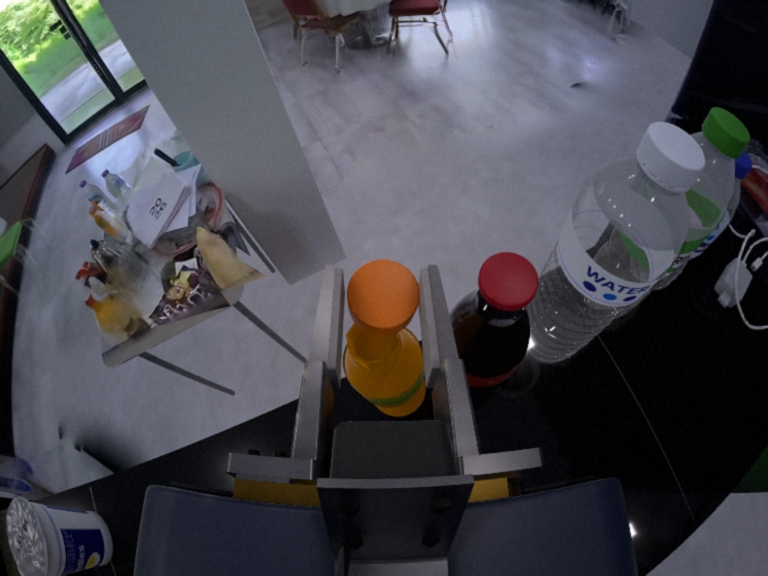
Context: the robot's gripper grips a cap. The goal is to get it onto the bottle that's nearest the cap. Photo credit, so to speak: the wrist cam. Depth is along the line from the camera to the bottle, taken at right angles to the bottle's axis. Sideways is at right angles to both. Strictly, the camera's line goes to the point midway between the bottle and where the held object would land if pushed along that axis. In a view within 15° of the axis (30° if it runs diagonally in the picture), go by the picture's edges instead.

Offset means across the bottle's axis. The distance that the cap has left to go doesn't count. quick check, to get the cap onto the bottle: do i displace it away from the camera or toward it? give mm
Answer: toward the camera, 10.5 mm
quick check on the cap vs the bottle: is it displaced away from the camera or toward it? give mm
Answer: away from the camera, 10.5 mm
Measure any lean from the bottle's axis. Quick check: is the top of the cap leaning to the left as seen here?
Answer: No.
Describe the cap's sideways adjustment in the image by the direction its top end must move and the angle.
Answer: Left, 6°
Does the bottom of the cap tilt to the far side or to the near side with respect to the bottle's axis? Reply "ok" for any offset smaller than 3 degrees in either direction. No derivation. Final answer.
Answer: Far side
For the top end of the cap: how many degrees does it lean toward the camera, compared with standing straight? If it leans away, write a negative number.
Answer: +12°
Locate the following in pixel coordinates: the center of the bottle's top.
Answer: (371, 338)
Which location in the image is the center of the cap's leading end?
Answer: (382, 303)
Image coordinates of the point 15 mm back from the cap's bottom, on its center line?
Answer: (383, 294)
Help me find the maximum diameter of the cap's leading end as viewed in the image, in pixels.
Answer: 67 px
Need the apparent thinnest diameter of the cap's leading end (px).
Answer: 64 px
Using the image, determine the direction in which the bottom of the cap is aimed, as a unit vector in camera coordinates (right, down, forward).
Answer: [-0.04, 0.30, 0.95]
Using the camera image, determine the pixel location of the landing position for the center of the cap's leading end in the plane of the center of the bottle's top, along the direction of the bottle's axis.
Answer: (384, 312)
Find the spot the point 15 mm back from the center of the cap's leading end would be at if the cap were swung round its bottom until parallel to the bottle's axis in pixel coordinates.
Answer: (377, 289)
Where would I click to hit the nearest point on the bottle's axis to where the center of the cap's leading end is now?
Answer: (368, 331)
